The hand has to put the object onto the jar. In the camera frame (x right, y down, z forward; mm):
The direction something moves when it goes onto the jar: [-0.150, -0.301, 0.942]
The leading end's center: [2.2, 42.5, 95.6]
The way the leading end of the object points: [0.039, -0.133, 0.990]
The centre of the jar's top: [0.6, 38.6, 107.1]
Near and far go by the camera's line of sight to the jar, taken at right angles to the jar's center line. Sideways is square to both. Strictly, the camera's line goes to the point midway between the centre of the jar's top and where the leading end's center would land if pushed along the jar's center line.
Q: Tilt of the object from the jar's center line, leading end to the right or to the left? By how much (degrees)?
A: 9° right

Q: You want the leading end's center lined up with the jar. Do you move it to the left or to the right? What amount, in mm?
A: 0.3 mm right

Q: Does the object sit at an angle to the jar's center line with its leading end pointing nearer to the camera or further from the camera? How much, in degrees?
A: 12° further
